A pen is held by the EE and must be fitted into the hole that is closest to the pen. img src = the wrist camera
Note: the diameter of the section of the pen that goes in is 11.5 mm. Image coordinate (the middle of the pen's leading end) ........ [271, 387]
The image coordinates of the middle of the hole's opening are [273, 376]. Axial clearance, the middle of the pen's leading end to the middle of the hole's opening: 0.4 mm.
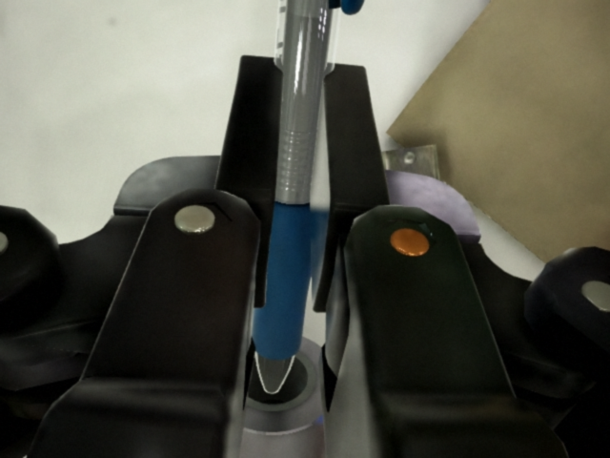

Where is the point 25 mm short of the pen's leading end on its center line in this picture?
[279, 310]

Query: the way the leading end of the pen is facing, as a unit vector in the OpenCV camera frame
[-0.11, 0.83, 0.55]

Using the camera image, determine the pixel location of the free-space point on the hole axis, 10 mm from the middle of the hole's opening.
[273, 346]

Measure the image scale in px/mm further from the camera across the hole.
3.1

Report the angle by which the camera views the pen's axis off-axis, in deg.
40.0

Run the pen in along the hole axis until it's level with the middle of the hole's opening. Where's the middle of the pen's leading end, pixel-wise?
[271, 388]

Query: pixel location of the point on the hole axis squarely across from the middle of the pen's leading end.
[273, 375]

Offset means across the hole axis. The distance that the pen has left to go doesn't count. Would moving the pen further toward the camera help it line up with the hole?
No

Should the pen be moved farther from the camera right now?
Yes

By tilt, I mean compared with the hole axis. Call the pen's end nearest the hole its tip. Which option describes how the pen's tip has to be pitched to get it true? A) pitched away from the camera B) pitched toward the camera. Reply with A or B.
B

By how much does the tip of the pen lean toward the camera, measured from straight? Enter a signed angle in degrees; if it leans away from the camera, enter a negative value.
-1.8°

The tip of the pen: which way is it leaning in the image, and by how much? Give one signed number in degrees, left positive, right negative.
3.2°

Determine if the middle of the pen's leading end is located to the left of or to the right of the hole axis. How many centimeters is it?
0.0 cm

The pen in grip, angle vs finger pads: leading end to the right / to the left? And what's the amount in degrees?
0.5° left
